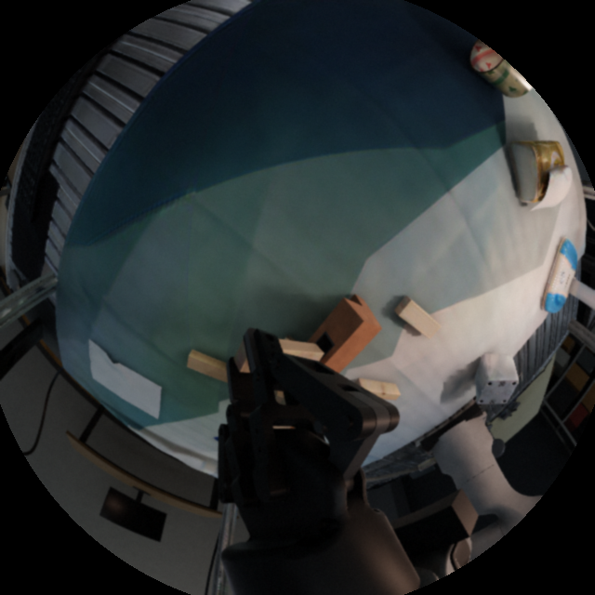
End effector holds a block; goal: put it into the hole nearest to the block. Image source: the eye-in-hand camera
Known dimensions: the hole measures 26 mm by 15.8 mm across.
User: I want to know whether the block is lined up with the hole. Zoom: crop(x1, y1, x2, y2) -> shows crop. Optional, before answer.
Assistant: crop(230, 280, 370, 420)
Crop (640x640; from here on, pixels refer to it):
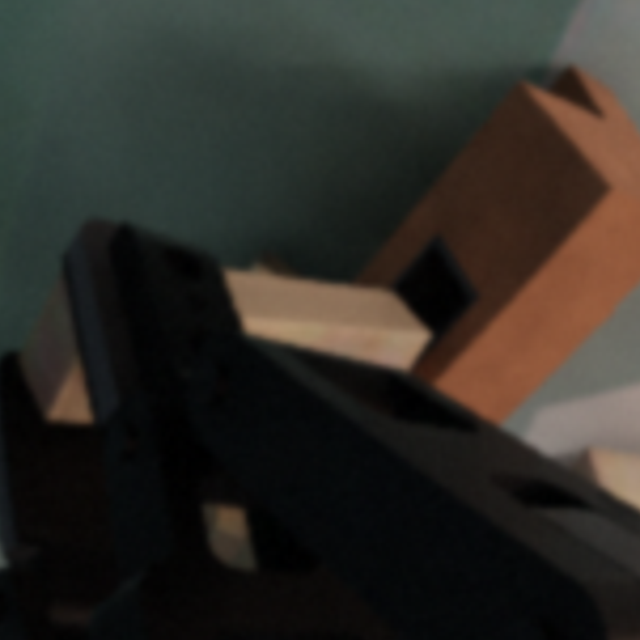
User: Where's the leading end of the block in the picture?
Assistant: (381, 358)
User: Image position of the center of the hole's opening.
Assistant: (412, 314)
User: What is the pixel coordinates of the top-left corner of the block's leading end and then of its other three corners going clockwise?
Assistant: (392, 289), (434, 335), (370, 426), (332, 380)
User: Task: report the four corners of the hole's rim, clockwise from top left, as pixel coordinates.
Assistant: (434, 244), (469, 299), (391, 384), (360, 328)
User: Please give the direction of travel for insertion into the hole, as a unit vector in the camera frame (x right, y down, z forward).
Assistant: [0.75, 0.28, 0.60]
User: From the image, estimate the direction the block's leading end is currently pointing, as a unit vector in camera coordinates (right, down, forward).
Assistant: [0.71, 0.23, 0.66]
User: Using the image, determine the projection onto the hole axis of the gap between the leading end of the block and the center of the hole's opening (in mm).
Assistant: 4.2 mm
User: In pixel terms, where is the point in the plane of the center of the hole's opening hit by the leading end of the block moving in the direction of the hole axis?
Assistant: (395, 360)
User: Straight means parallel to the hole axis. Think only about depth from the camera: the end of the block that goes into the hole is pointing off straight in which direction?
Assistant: Away from the camera
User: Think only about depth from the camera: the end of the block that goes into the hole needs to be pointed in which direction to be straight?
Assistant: Toward the camera
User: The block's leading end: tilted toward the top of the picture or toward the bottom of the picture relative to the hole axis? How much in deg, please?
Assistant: Up, 3 degrees
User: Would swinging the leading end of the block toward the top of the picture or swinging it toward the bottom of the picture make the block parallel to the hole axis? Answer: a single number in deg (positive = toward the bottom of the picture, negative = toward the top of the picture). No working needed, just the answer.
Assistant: 3
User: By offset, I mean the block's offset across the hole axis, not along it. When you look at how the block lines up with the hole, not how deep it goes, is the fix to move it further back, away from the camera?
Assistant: No
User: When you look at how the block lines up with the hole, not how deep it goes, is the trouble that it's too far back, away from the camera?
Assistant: Yes
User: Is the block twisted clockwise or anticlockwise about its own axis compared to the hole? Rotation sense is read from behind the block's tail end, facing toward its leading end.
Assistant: Anticlockwise
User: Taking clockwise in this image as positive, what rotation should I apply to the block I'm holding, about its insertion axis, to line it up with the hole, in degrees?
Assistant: +9°
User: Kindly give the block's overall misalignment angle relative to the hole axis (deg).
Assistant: 5 degrees
